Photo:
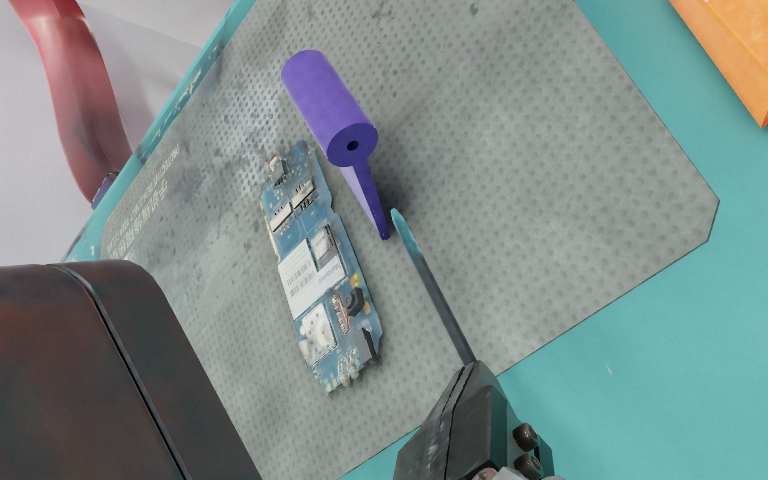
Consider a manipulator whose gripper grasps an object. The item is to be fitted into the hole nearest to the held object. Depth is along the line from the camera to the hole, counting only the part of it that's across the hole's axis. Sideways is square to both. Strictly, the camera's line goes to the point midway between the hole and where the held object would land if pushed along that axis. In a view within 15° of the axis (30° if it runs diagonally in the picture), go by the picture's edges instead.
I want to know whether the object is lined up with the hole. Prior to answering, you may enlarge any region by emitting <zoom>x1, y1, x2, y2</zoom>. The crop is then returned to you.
<zoom>280, 120, 480, 320</zoom>
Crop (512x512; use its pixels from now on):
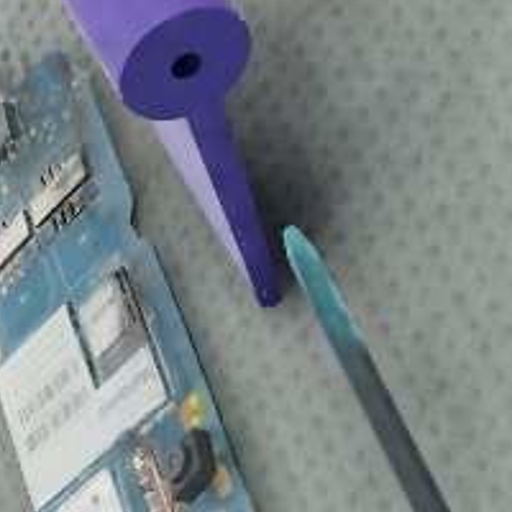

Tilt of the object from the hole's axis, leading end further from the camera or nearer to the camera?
further

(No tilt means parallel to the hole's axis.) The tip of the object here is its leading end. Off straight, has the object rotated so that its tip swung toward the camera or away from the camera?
Away from the camera

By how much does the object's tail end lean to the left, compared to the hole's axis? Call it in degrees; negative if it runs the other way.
+5

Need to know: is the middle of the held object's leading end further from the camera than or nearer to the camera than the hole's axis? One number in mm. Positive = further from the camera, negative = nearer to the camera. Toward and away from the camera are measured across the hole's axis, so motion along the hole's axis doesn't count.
+7.0

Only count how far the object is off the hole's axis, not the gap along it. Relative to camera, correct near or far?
Near

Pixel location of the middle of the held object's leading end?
(290, 231)

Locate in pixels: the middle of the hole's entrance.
(186, 65)

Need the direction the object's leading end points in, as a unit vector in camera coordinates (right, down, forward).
[-0.34, -0.72, 0.61]

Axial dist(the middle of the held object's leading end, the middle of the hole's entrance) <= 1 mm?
no

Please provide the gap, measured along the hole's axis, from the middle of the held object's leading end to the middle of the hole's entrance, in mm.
26.8 mm

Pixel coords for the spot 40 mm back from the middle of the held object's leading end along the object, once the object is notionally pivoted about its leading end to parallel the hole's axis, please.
(444, 471)

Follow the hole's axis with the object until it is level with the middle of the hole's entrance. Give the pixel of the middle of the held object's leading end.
(203, 96)
